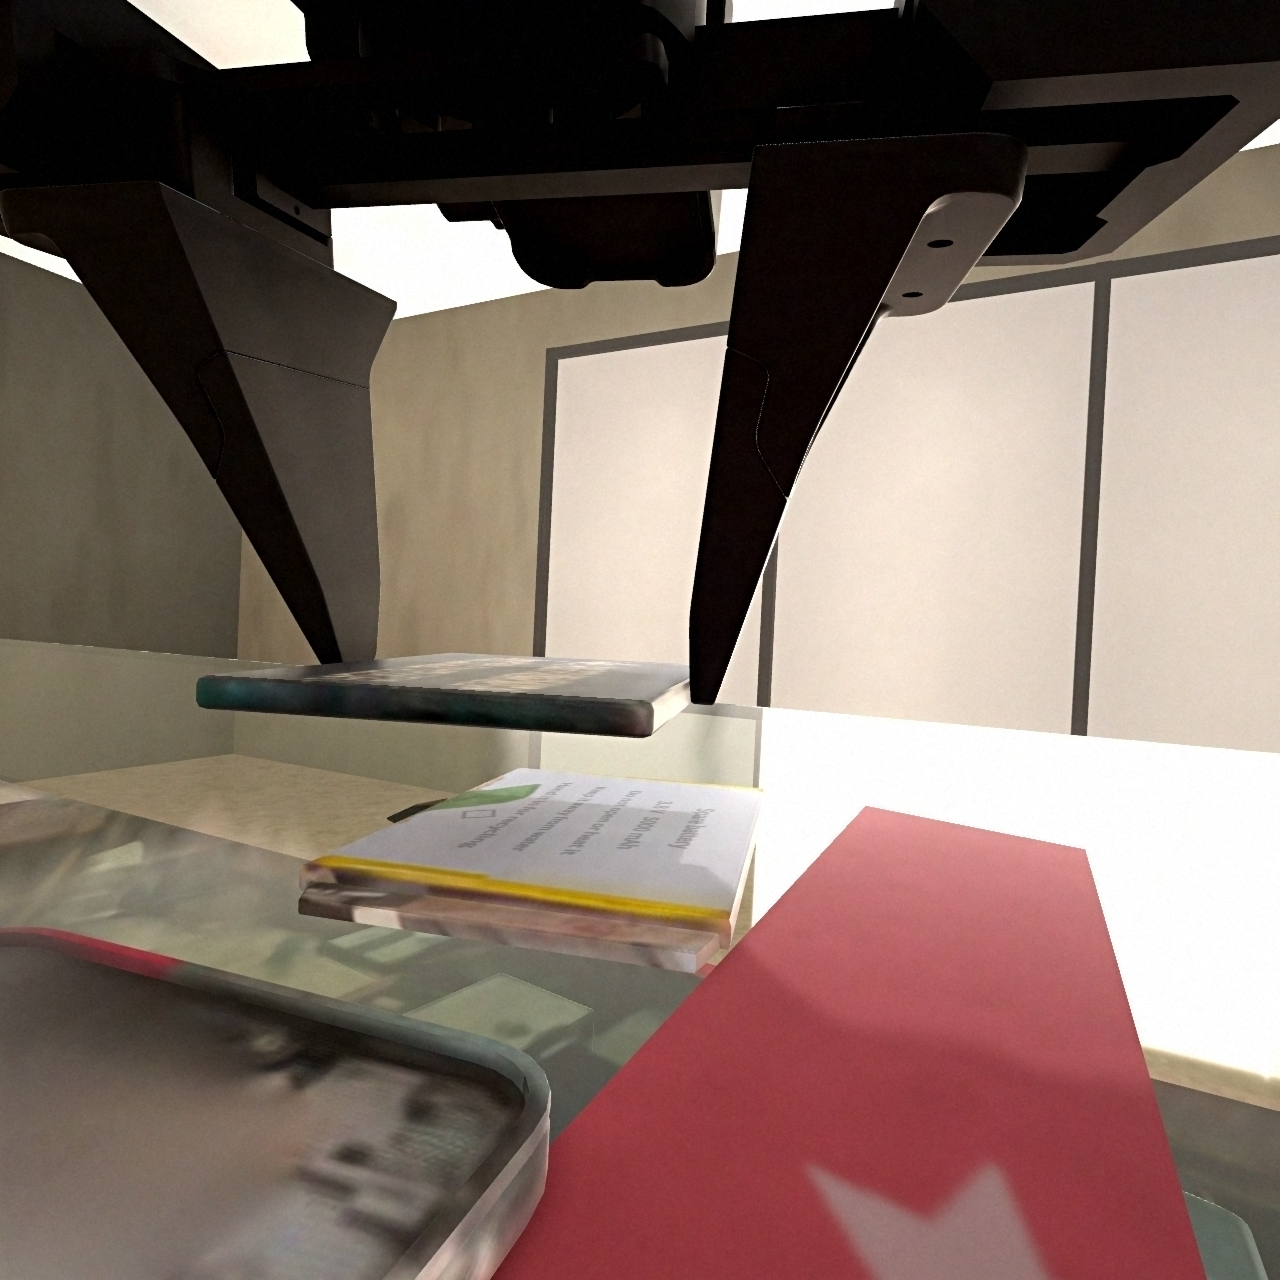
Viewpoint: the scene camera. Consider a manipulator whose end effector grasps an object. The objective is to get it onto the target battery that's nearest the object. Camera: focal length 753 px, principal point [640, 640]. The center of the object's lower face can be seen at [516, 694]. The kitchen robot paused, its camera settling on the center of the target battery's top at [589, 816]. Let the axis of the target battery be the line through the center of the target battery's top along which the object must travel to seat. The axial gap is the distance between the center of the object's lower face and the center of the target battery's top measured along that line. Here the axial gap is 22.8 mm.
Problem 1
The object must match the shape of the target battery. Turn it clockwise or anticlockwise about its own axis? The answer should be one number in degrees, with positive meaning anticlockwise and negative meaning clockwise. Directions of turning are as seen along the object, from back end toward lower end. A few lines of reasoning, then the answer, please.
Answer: Across its lower end, its midline runs from [354, 685] to [693, 704]
Matched to the target battery, that would run from [356, 685] to [692, 705]
So it's rolled about 1° anticlockwise
=> -1
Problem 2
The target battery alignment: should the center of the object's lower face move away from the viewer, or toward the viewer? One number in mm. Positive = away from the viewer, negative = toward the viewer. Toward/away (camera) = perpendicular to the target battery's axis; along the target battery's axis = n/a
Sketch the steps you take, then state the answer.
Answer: Lower end at [516, 694], target battery at [589, 816]
Gap along the axis ≈ 22.8 mm
Pushed straight on, it lands at [510, 828]
Its miss has a component of 13.7 px toward the viewer
Scale that way ≈ 1.46 px/mm
Offset = 13.7 / 1.46 = 9.4 mm
=> +9.4
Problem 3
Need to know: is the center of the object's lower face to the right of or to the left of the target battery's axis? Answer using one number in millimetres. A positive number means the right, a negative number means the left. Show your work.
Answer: Lower end at [516, 694], target battery at [589, 816]
Gap along the axis ≈ 22.8 mm
Pushed straight on, it lands at [510, 828]
Its miss has a component of 79.0 px to the left
Scale that way ≈ 5.68 px/mm
Offset = 79.0 / 5.68 = 13.9 mm
=> -13.9
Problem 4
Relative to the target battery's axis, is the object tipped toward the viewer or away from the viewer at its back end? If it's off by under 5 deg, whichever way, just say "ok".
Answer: ok
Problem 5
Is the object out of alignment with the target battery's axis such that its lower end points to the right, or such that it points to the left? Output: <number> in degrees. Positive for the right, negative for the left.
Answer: +1
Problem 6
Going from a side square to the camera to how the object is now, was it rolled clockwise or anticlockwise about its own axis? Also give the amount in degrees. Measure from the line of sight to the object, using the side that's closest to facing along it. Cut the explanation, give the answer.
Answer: Clockwise, 20 deg
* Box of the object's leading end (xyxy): [188, 671, 715, 740]
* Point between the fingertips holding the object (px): [510, 684]
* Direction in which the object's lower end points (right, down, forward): [-0.04, 1.00, 0.03]
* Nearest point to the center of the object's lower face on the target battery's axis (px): [595, 692]
